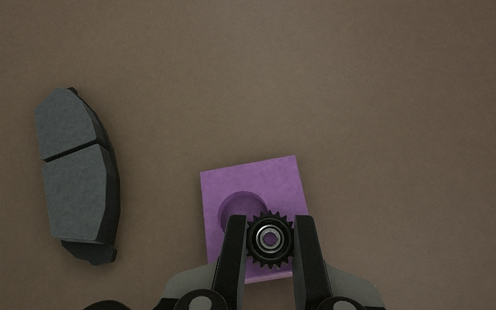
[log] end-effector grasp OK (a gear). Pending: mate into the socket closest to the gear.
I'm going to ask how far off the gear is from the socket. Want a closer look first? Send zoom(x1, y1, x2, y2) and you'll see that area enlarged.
zoom(150, 90, 370, 310)
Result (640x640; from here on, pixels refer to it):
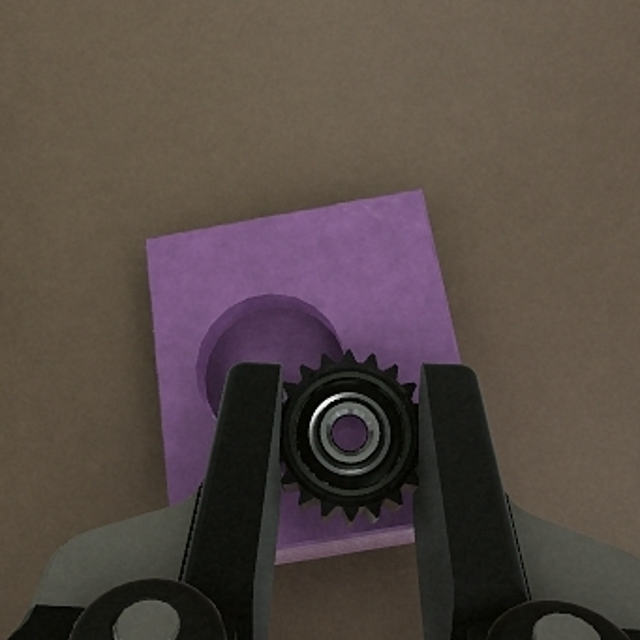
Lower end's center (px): (347, 445)
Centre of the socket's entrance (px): (269, 366)
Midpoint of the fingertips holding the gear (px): (348, 434)
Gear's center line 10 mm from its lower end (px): (349, 433)
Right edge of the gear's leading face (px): (425, 445)
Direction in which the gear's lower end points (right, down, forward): [0.04, 0.39, 0.92]
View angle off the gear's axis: 8°
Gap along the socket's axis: 10.2 mm
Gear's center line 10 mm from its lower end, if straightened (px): (342, 432)
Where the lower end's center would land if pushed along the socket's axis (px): (352, 457)
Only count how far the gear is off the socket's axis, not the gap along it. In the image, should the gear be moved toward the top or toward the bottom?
Top
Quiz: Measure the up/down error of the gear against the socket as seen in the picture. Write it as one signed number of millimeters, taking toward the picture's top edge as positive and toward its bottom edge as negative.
-13.1 mm
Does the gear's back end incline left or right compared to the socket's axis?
Right
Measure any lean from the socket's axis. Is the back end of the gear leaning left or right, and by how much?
Right, 5°
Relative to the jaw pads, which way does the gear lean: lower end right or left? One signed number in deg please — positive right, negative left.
0
